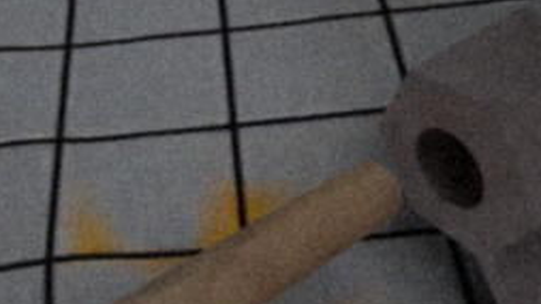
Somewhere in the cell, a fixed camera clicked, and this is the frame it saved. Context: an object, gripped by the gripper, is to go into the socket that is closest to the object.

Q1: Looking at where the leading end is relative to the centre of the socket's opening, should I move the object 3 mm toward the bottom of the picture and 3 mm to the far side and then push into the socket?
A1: Yes. It's already straight, so go ahead.
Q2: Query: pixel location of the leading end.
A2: [384, 185]
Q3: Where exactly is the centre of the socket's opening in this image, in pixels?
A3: [448, 169]
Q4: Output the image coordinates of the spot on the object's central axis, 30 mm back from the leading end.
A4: [248, 268]
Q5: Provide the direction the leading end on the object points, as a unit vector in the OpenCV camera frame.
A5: [0.84, -0.48, 0.23]
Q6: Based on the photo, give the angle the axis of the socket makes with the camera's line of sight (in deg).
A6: 58°
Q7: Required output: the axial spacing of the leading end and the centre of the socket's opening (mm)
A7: 14 mm
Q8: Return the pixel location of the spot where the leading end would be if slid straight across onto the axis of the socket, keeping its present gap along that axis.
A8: [387, 204]
